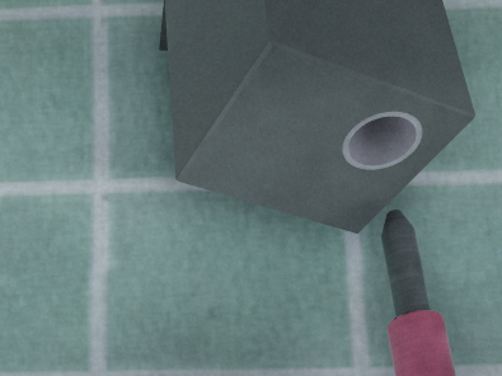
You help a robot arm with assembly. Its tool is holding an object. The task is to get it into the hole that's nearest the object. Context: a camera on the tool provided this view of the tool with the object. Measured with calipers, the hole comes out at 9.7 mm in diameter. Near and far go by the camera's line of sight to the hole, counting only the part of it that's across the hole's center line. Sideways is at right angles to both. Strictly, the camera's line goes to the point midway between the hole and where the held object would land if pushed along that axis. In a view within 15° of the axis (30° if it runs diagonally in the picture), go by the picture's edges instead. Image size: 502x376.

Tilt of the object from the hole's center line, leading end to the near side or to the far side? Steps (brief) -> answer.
If it were straight, the object would be seen about 51° from end-on
It's seen about 58° from end-on
Its back end leans 58 - 51 = 7° to the far side, so its leading end points to the near side
Answer: near side
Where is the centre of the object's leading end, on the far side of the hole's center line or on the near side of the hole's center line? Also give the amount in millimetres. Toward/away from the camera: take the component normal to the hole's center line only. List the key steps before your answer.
Leading end at [393, 212], hole at [381, 141]
Gap along the axis ≈ 5.4 mm
Pushed straight in, it lands at [388, 186]
Its miss has a component of 44.4 px to the far side
Scale that way ≈ 4.45 px/mm
Offset = 44.4 / 4.45 = 10.0 mm
Answer: far side, 10.0 mm
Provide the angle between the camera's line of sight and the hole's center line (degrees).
47°
